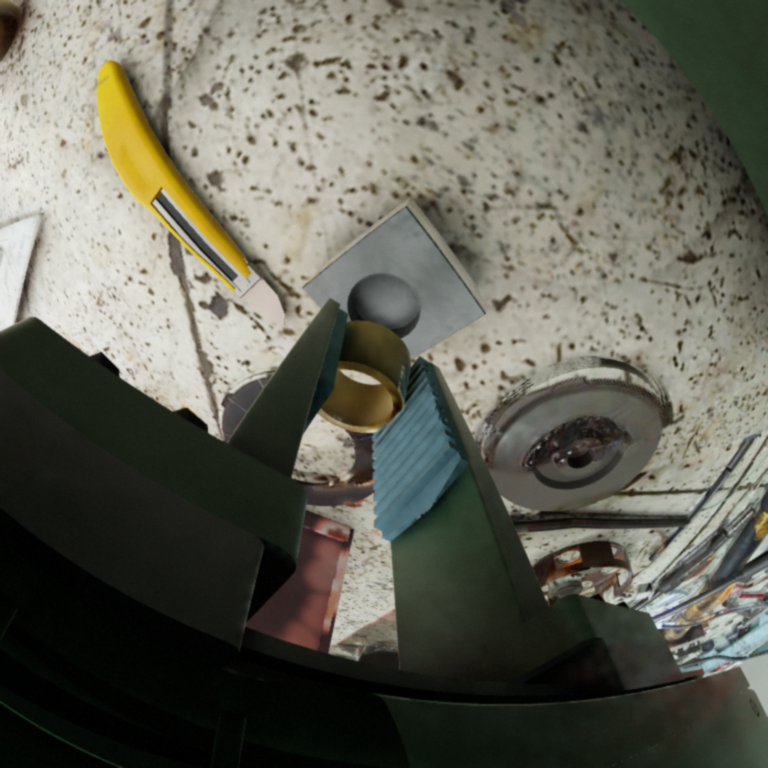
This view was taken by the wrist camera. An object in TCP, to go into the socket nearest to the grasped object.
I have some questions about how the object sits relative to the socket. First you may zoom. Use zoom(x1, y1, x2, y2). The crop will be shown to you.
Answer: zoom(250, 210, 450, 410)
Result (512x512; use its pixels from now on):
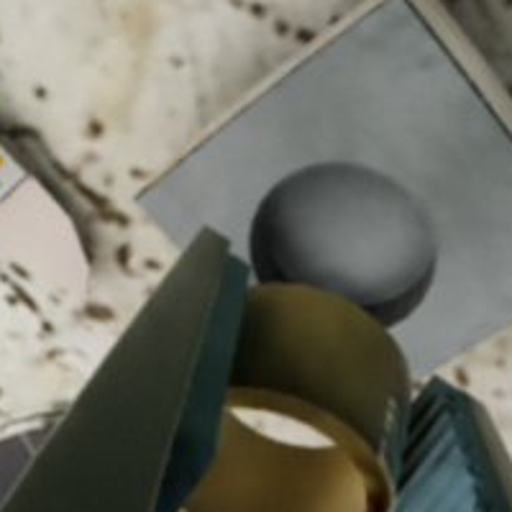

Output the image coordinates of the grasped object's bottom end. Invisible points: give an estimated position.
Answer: (298, 379)

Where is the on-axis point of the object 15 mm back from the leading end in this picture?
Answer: (267, 473)

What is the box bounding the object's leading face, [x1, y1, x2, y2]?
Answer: [188, 283, 412, 462]

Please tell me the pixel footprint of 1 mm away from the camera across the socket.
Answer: 6.3

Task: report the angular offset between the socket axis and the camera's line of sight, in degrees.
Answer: 24°

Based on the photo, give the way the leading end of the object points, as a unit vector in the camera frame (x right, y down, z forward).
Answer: [0.17, -0.68, 0.71]

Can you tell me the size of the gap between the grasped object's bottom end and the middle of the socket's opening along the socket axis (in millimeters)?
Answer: 36.6 mm

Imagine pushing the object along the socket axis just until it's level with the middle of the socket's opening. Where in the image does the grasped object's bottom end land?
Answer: (337, 253)

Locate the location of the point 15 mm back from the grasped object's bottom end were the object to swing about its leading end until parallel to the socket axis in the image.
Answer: (274, 454)

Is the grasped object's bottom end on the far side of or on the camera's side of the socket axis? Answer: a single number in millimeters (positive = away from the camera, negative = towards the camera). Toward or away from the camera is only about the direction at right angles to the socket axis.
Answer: 0.3

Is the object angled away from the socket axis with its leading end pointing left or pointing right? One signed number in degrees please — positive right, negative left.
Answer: 0

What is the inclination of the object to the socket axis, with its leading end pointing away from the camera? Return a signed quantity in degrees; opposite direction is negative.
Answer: -10

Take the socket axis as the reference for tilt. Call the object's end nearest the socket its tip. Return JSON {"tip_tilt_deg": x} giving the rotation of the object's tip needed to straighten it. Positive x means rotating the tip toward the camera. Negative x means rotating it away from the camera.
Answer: {"tip_tilt_deg": -10}
